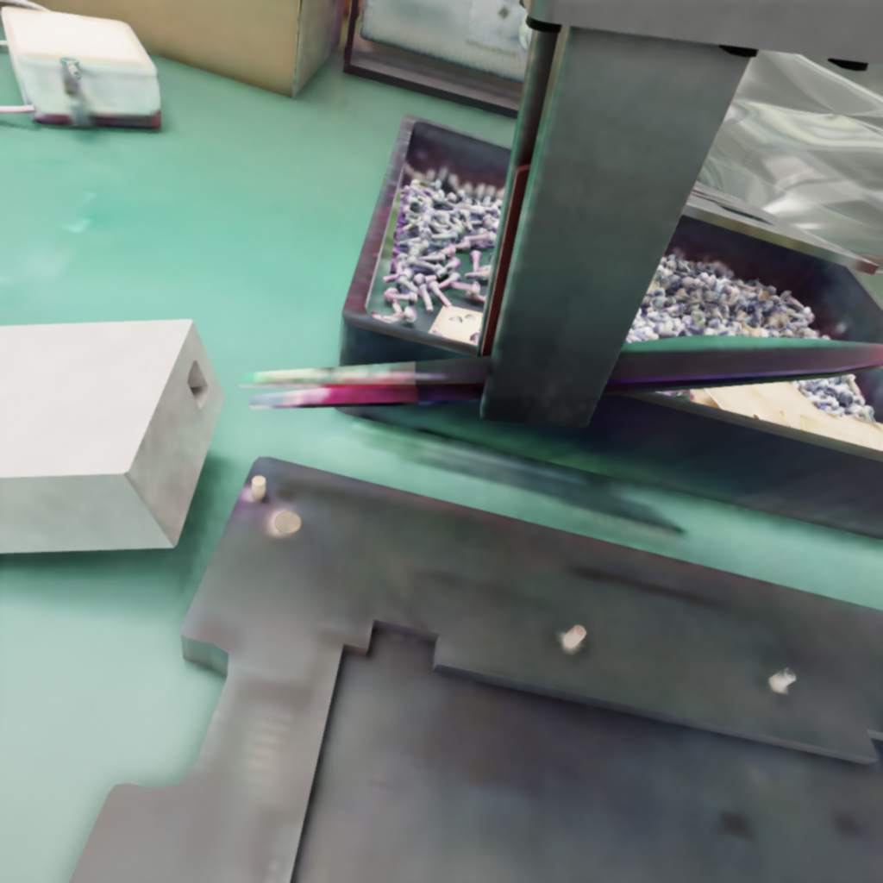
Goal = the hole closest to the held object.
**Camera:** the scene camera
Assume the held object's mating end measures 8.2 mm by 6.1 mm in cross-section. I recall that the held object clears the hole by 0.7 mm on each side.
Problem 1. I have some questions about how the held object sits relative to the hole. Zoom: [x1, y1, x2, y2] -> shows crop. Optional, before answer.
[120, 220, 400, 500]
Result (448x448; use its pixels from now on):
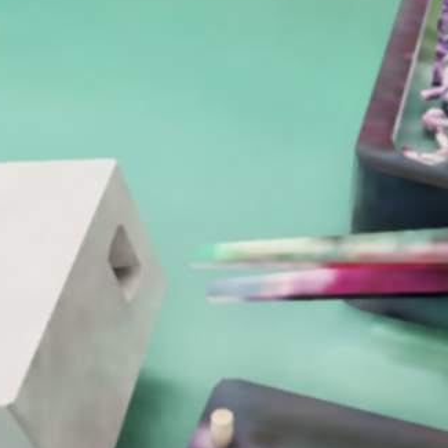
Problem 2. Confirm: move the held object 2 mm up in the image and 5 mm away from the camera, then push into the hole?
Not yet. Turn the held object 5° clockwise, as seen from its tail end. Then make that move, and guide it straight in.
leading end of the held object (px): [200, 274]
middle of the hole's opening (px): [125, 263]
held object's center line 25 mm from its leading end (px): [383, 264]
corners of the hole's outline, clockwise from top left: [120, 219], [142, 270], [129, 306], [105, 255]
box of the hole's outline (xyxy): [105, 219, 142, 306]
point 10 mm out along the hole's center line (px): [195, 260]
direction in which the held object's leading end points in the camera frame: [-1.00, 0.05, 0.03]
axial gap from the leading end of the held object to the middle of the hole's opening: 12 mm
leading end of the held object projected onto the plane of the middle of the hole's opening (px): [111, 277]
